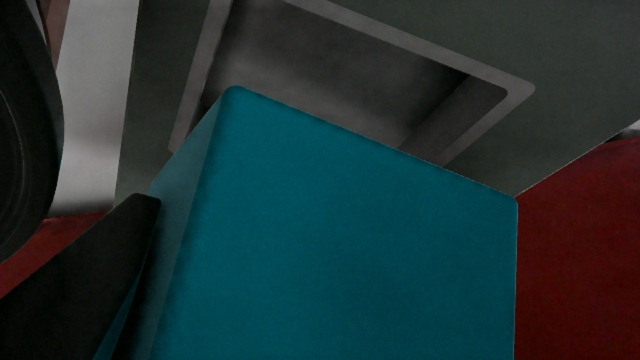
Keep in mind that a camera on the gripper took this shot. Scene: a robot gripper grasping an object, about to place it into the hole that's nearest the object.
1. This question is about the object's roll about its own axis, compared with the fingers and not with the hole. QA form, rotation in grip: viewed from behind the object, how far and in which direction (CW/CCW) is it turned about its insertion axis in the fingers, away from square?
7° CW

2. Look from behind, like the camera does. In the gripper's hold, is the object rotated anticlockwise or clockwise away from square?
It's rotated clockwise by 7 degrees.

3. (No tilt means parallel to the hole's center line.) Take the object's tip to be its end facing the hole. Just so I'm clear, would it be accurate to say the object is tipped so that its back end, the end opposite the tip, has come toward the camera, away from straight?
No

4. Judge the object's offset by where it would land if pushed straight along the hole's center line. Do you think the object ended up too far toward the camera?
Yes

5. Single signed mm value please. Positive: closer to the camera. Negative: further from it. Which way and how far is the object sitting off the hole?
3.1

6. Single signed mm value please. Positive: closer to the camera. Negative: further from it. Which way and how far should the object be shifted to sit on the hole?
-3.1

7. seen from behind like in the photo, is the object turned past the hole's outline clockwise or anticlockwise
clockwise

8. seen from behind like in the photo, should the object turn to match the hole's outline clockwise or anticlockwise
anticlockwise

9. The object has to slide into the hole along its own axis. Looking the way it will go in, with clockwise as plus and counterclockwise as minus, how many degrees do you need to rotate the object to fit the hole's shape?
-8°
